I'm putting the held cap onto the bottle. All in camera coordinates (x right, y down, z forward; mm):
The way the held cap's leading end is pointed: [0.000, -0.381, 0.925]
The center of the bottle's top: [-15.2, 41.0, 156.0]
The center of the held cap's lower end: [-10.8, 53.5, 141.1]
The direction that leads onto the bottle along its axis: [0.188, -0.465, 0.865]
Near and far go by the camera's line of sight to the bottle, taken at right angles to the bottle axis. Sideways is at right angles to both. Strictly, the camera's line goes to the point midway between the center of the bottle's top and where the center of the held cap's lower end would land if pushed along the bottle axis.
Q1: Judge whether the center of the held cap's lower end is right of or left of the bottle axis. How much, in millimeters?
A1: Right, 8.7 mm
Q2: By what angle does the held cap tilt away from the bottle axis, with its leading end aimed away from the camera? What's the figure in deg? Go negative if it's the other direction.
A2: 8.8
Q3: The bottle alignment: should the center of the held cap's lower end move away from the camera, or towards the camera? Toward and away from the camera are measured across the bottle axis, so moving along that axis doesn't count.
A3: Towards
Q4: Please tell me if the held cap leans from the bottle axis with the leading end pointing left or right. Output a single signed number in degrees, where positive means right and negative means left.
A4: -8.7
